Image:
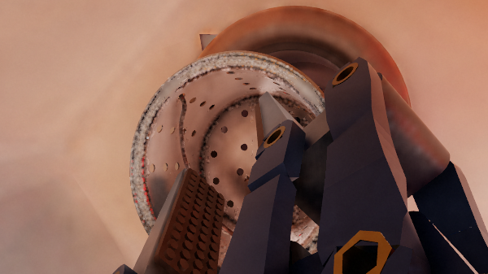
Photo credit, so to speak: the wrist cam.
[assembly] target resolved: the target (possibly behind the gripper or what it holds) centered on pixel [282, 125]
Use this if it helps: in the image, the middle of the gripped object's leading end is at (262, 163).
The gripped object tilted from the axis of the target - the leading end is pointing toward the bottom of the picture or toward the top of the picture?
Down
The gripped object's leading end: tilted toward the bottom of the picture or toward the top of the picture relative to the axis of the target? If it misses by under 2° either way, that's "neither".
Down
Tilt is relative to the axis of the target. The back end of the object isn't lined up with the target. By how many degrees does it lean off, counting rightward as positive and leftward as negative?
-2°
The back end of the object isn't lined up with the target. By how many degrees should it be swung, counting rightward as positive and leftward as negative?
+2°
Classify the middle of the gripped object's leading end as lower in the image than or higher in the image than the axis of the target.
Lower
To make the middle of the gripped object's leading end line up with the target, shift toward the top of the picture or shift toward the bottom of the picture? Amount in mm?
16.3 mm up
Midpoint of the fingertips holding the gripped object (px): (239, 154)
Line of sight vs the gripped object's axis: 17°
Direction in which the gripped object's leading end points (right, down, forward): [0.35, 0.06, 0.94]
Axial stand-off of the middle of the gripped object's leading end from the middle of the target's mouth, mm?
Hard to tell when looking along the axis: roughly 5 to 22 mm. A side view would settle it.
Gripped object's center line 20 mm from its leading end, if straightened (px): (249, 171)
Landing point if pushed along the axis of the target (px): (271, 158)
